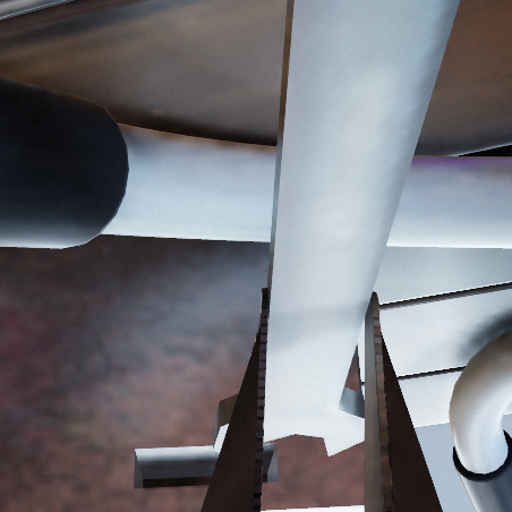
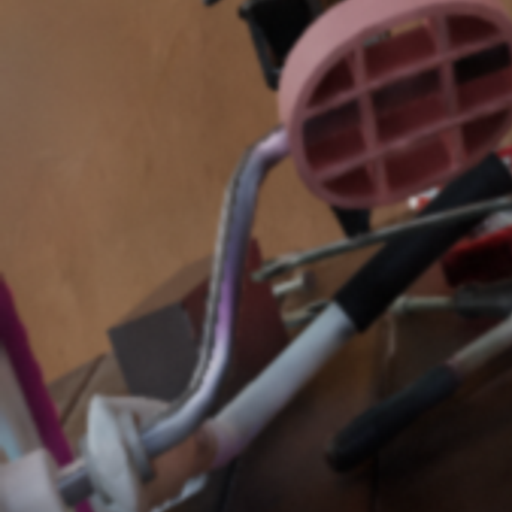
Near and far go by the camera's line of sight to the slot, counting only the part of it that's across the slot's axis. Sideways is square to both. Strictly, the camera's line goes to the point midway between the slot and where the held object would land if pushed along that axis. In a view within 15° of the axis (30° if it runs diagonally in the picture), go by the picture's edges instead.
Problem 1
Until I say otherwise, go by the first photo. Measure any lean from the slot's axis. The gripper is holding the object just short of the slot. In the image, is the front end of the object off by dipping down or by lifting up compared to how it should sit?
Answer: down

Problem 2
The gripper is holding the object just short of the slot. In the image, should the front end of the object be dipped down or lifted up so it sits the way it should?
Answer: up

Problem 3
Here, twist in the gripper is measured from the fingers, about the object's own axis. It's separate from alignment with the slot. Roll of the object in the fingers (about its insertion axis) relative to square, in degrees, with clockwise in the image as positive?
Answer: -5°

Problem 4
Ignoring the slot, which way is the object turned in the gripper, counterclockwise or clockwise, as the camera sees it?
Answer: It's turned counterclockwise in the gripper.

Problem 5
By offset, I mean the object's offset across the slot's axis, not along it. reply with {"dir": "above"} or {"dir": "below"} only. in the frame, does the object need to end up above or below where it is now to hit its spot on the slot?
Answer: {"dir": "above"}

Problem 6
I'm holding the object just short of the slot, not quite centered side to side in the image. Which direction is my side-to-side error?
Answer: Rightward.

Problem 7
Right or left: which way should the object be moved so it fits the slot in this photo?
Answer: left
